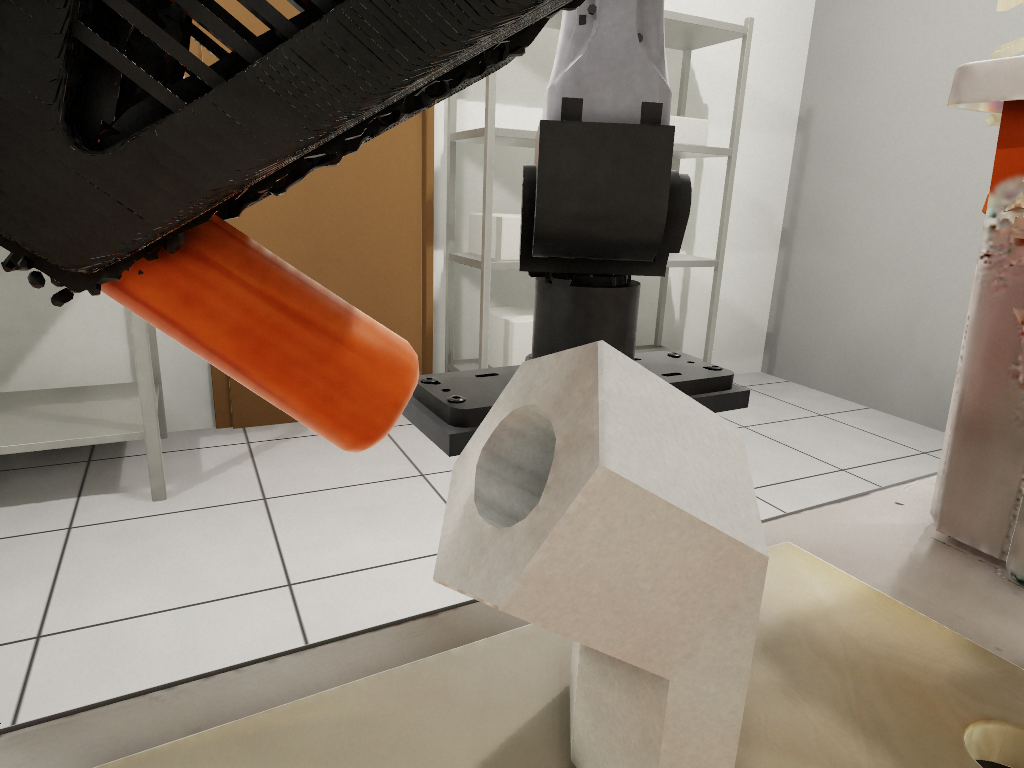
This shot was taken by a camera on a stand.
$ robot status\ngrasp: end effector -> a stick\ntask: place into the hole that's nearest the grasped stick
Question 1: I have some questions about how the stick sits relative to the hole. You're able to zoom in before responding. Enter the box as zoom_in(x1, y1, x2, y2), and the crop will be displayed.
zoom_in(40, 60, 640, 660)
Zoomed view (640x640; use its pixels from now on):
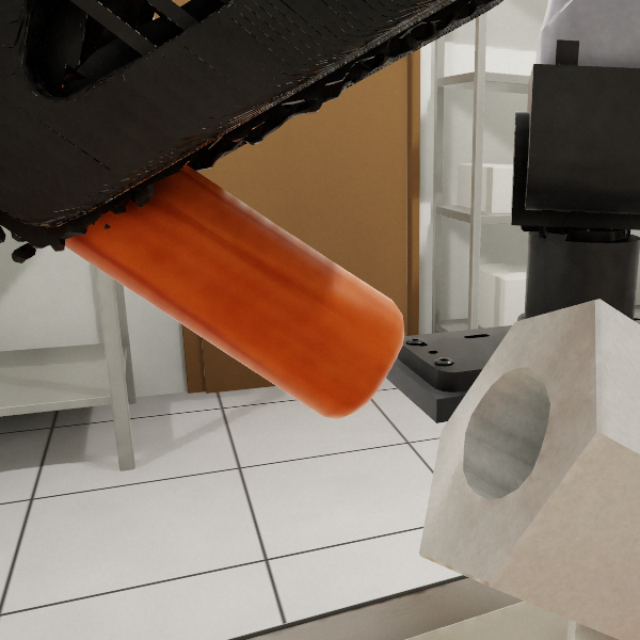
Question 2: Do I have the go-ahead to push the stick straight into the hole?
Not yet. Swing the stick's rear end 6° down in the image, pivoting on its leading end. Then push it straight in.
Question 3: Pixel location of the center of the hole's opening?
[503, 431]
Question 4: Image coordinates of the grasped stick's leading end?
[378, 371]
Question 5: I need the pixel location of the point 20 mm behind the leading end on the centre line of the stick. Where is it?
[262, 294]
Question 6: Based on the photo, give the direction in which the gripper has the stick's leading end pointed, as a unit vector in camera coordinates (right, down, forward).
[0.76, 0.55, 0.34]
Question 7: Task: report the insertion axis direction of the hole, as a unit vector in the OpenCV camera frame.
[0.80, 0.46, 0.38]
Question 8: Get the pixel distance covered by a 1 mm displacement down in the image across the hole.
6.1
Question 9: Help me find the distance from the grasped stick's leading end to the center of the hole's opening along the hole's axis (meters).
0.0233
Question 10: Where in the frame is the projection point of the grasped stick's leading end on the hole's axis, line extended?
[379, 367]
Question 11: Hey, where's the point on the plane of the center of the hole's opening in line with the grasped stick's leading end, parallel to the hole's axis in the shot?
[502, 435]
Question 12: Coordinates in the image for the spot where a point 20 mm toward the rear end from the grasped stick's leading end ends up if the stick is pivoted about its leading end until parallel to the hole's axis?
[254, 307]
